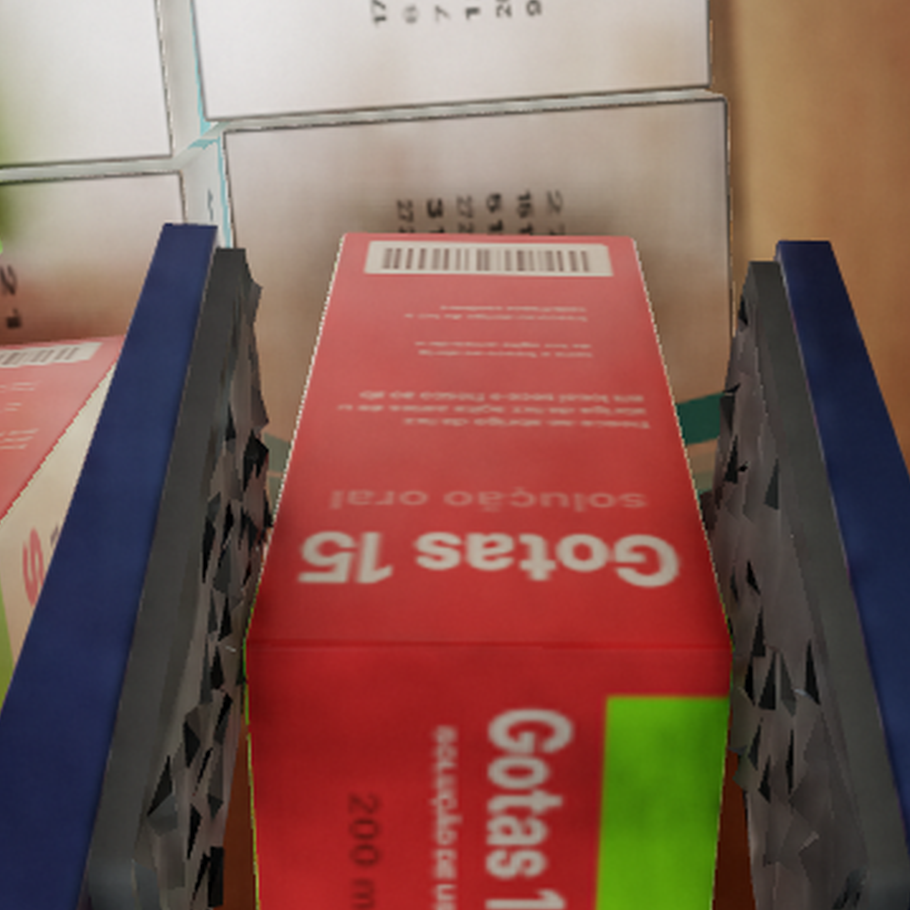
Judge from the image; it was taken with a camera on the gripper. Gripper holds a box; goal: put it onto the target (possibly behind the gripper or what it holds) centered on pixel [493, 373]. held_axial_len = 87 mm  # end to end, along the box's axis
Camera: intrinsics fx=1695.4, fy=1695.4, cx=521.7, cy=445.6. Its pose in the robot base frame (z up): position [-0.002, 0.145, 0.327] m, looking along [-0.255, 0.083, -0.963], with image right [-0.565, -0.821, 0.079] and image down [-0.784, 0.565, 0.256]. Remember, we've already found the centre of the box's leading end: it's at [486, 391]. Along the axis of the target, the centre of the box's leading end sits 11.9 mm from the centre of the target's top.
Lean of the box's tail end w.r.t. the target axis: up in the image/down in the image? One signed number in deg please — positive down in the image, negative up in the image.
11
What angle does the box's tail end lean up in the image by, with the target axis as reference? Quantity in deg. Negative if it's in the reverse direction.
-11
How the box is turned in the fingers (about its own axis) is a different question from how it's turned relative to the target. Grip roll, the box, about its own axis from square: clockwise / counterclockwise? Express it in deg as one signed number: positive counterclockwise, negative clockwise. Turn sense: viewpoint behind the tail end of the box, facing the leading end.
1
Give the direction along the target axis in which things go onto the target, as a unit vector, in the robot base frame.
[0.00, 0.00, -1.00]
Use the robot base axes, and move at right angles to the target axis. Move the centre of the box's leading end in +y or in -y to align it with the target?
-y
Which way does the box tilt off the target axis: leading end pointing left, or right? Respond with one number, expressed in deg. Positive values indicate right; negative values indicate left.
3
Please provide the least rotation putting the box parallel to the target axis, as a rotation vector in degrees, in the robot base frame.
[9, 7, 0]
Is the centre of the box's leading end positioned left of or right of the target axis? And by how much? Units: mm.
Left, 1.5 mm
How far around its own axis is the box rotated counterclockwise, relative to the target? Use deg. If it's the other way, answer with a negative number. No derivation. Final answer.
-4
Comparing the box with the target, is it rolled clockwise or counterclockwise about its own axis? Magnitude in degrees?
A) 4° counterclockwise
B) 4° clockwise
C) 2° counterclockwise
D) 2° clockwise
B
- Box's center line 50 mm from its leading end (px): [486, 609]
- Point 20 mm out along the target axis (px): [504, 411]
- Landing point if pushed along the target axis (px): [480, 370]
